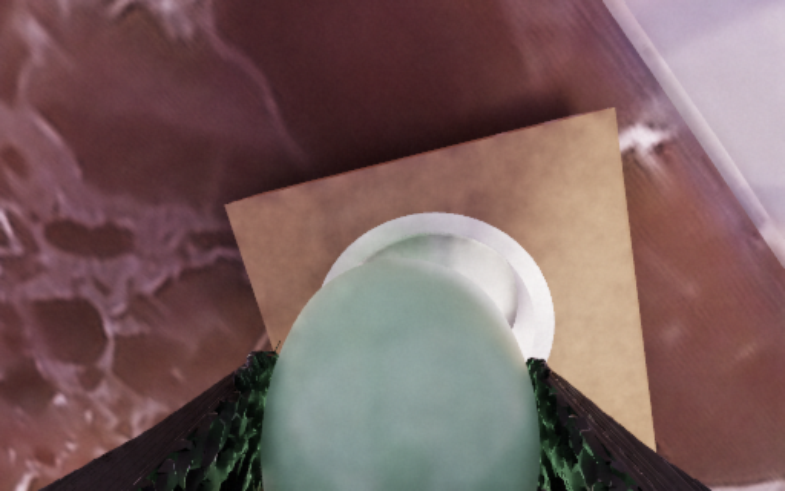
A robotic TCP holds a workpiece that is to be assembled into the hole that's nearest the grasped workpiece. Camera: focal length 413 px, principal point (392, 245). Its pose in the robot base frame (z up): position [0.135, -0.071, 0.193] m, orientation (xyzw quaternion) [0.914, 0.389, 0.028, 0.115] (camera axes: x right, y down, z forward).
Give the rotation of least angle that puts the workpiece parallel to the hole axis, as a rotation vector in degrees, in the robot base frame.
[4, 3, 0]

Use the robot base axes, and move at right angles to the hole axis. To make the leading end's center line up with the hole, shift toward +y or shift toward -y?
+y

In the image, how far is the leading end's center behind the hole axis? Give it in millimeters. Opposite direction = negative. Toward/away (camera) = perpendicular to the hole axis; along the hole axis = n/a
-1.6

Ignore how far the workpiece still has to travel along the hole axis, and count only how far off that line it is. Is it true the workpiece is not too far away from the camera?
Yes

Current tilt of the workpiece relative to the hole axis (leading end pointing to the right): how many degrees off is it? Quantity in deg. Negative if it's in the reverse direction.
-1

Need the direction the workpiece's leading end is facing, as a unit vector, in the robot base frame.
[0.06, -0.06, -1.00]

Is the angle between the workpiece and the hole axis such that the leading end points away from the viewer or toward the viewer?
Away

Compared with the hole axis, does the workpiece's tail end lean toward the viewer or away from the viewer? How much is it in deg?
Toward, 5°
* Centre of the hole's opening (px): (433, 330)
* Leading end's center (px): (400, 372)
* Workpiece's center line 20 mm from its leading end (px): (399, 415)
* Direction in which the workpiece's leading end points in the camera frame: [0.03, -0.15, 0.99]
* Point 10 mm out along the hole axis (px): (435, 344)
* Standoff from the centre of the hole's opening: 27.9 mm
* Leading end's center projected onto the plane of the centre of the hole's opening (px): (402, 327)
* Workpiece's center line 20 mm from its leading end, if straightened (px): (399, 422)
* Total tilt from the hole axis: 5°
